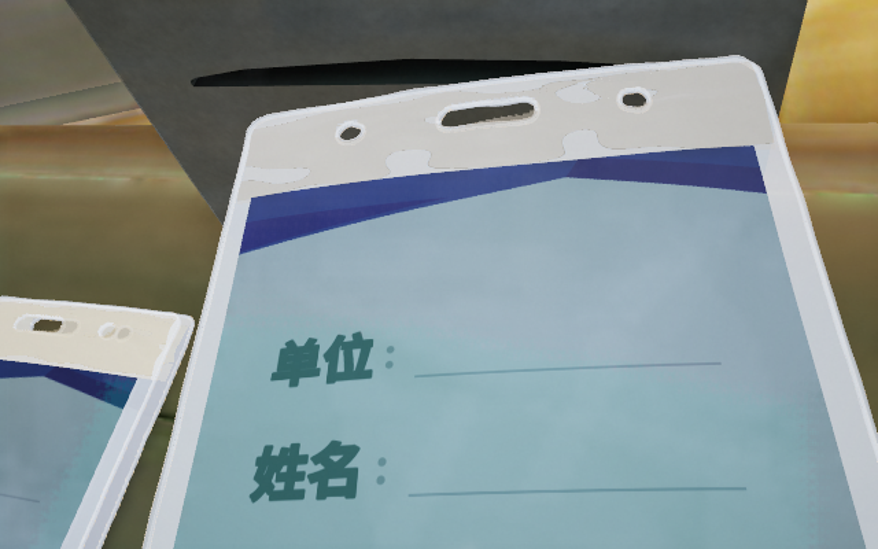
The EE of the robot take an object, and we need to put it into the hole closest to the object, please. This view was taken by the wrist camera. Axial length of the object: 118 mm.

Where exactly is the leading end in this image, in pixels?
(487, 85)

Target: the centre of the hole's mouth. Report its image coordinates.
(396, 72)

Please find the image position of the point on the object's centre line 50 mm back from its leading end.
(489, 403)

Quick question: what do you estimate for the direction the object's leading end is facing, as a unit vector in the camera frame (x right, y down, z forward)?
[0.03, -0.83, 0.56]

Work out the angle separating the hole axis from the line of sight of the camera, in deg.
44.3°

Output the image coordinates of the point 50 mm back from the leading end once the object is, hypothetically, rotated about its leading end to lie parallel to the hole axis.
(415, 400)

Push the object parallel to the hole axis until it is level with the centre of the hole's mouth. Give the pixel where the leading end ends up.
(493, 58)

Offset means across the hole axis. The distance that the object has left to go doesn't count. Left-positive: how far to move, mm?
13.8 mm

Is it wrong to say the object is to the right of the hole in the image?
No

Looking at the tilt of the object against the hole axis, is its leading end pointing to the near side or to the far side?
far side

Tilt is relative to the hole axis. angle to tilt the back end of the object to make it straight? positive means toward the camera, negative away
-3.4°

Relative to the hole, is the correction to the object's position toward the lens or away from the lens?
Away from the lens

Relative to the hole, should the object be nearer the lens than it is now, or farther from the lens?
Farther

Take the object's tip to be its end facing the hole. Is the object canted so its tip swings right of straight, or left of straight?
Left
